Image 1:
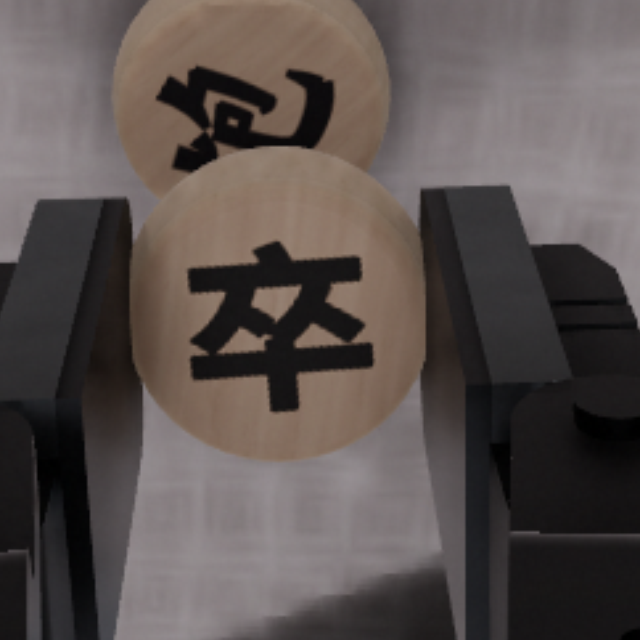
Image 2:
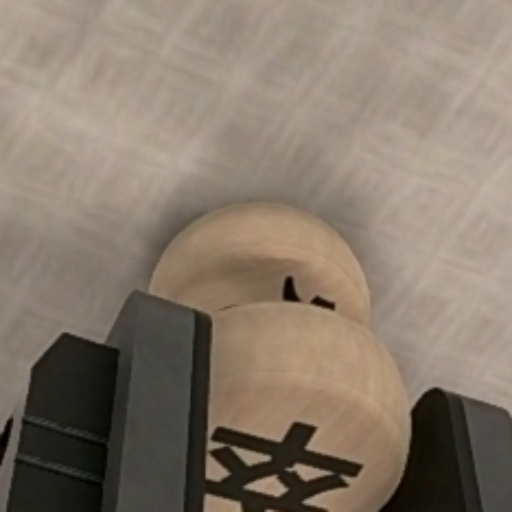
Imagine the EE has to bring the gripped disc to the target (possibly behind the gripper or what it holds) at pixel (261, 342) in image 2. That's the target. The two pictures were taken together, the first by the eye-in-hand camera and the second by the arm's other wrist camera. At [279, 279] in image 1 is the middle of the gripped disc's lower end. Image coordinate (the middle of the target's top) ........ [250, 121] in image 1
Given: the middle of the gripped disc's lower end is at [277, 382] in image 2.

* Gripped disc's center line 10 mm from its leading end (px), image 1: [279, 324]
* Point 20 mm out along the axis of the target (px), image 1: [243, 233]
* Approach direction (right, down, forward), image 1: [-0.02, -0.47, 0.88]
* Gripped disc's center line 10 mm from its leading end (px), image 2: [276, 464]
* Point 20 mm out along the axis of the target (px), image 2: [276, 467]
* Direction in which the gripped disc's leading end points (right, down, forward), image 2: [0.00, -0.66, 0.75]
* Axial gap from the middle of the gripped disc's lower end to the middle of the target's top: 16 mm
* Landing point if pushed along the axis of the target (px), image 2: [265, 288]
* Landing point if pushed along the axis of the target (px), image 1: [281, 188]

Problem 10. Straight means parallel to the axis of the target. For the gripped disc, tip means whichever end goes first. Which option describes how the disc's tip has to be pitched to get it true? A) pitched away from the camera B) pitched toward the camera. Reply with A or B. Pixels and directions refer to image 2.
A

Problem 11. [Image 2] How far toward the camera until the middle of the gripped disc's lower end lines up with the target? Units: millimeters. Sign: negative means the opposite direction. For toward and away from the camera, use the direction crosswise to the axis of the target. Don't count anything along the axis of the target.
-7

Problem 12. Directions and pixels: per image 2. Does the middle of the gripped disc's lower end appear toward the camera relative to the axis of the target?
Yes

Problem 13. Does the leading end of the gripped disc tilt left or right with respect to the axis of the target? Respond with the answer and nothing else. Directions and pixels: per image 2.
Right

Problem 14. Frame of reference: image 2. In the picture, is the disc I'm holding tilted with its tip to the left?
No

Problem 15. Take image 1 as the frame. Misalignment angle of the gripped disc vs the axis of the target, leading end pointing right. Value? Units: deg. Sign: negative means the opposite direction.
0
